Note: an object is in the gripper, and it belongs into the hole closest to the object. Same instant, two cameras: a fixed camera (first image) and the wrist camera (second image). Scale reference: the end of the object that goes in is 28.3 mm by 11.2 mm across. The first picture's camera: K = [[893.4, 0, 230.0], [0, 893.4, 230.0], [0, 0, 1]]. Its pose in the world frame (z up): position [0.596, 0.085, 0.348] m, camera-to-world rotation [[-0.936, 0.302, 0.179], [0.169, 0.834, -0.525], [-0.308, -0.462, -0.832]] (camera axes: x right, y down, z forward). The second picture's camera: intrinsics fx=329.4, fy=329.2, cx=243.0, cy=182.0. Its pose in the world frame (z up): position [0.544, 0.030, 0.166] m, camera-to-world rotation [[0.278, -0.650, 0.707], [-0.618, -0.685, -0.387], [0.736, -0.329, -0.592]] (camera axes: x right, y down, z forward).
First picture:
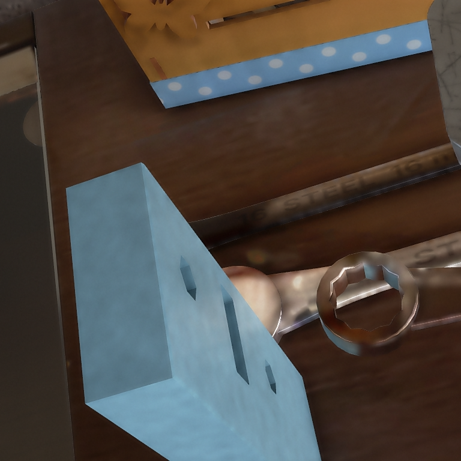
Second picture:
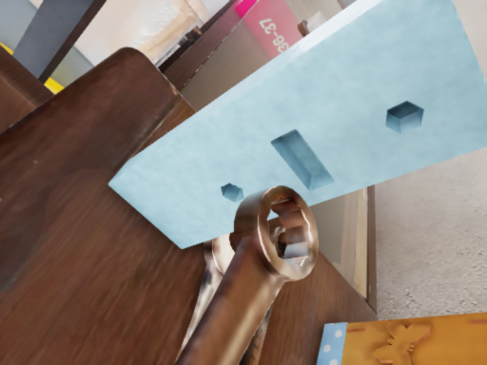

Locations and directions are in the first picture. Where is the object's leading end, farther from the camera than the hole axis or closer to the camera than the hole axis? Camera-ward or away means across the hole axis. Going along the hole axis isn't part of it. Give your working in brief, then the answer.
The first picture: leading end at [318, 309], hole at [234, 333]
The second picture: leading end at [293, 205], hole at [303, 162]
Let g be the gap along the axis, d the offset away from the first picture's camera, and s the offset downward in the first picture
s ≈ 0.2 mm
In the first picture it looks 25.9 mm out along the axis: 0.98 g + 0.21 d = 25.9
In the second picture it looks 15.4 mm out along the axis: 0.62 g + 0.73 d - 0.27 s = 15.4
Solving: g = 26.8 mm, d = -1.6 mm
So: Closer

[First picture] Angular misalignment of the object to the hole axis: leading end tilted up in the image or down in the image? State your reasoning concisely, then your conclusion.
Leading end at [318, 309]
30 mm back along its center line: [420, 297]
If it were straight, that would be at [416, 279]
The difference has a component of 18.5 px down in the image
At about 3.45 px/mm, that's 18.5 / 3.45 = 5.4 mm
Its tail end leans asin(5.4 / 30) = 10° that way, so its leading end points up in the image
So: Up

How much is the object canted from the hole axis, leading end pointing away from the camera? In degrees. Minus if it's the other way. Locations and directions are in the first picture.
-1
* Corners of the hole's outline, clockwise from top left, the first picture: [219, 282], [232, 299], [249, 385], [236, 371]
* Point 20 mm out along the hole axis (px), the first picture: [296, 314]
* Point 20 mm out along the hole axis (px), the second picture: [294, 194]
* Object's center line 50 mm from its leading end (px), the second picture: [226, 329]
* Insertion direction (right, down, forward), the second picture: [0.28, -0.65, 0.71]
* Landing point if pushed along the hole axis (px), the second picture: [304, 159]
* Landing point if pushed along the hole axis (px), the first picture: [233, 334]

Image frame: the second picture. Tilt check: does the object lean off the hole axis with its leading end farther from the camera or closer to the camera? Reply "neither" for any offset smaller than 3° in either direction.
neither
